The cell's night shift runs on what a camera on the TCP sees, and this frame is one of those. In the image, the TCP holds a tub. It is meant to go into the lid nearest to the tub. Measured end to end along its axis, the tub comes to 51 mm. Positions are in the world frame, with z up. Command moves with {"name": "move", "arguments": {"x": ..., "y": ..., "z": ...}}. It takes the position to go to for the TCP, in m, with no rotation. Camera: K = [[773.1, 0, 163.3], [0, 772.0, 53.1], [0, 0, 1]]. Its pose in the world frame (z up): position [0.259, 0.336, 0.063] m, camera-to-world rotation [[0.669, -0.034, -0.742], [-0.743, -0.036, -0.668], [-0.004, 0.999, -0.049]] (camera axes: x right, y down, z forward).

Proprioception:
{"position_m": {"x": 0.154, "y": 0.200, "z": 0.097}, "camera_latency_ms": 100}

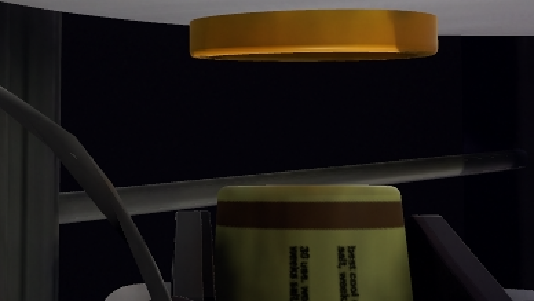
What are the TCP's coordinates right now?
{"x": 0.154, "y": 0.200, "z": 0.097}
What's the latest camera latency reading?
100 ms
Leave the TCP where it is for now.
{"name": "move", "arguments": {"x": 0.154, "y": 0.200, "z": 0.097}}
